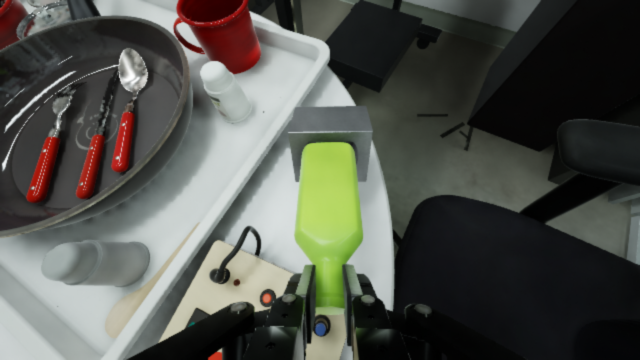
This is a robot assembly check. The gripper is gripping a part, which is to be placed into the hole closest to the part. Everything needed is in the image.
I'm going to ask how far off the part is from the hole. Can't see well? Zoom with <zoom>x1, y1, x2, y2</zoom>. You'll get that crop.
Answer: <zoom>180, 50, 430, 300</zoom>
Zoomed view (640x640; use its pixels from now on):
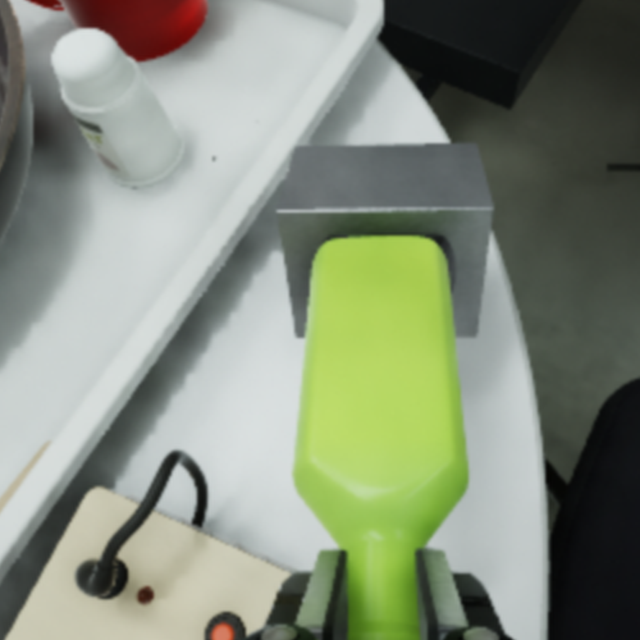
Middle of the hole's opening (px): (385, 274)
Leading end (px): (379, 269)
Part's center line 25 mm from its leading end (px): (379, 325)
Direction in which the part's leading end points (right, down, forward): [0.02, -0.76, 0.65]
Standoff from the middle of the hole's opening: 4.1 mm
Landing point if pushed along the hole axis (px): (379, 262)
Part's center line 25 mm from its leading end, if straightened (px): (378, 317)
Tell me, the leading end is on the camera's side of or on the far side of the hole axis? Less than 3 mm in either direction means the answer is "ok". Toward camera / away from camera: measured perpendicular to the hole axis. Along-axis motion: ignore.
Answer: Camera's side
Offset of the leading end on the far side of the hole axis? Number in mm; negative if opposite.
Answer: -5.1
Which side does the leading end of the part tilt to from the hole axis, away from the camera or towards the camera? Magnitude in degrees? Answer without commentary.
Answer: 8 degrees towards
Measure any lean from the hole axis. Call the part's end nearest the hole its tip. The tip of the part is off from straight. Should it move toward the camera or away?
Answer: away
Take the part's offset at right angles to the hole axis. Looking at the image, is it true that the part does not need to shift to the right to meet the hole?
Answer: No
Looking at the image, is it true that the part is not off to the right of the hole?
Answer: Yes
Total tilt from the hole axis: 8 degrees
